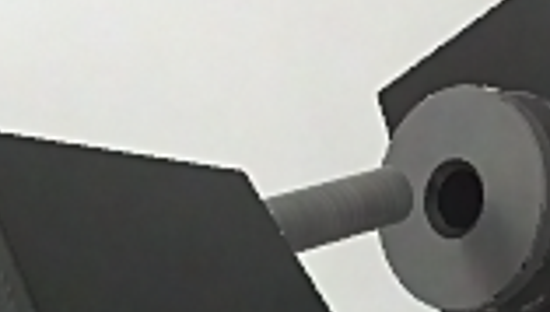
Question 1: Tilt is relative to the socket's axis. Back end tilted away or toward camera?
toward
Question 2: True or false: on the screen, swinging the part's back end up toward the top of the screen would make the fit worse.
False
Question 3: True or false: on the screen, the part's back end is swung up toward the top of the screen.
False
